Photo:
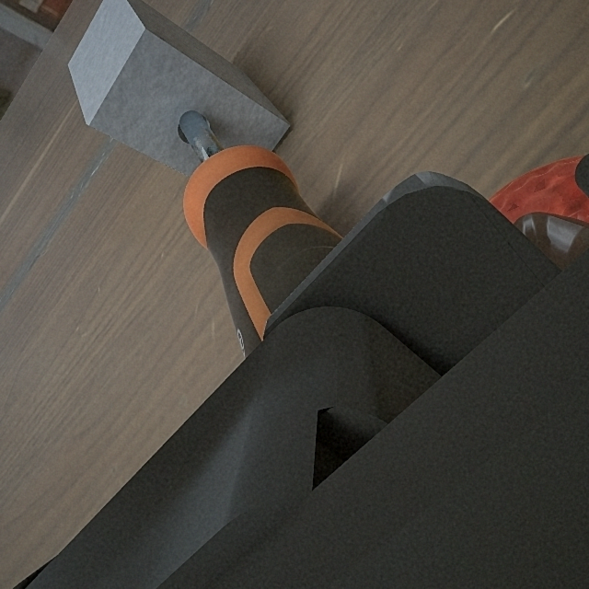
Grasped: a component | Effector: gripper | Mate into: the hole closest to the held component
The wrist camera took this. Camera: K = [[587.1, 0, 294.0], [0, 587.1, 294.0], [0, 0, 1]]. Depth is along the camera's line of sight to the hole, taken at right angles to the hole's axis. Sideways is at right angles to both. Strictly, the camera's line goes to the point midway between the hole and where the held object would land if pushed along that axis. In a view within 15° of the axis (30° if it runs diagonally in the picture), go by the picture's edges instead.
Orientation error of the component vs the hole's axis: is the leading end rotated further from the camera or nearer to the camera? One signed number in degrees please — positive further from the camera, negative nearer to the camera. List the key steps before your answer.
If it were straight, the component would be seen about 27° from end-on
It's seen about 29° from end-on
Its rear end leans 29 - 27 = 2° further from the camera, so its leading end points nearer to the camera
=> -2
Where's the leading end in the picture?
(191,121)
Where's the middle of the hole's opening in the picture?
(194,129)
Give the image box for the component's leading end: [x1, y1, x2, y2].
[179, 110, 202, 133]
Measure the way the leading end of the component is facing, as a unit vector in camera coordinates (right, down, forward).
[-0.39, -0.63, 0.68]
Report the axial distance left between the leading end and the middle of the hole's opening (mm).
1.4
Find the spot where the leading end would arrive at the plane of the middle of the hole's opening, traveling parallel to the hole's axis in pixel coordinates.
(190,120)
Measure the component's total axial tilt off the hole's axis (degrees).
2
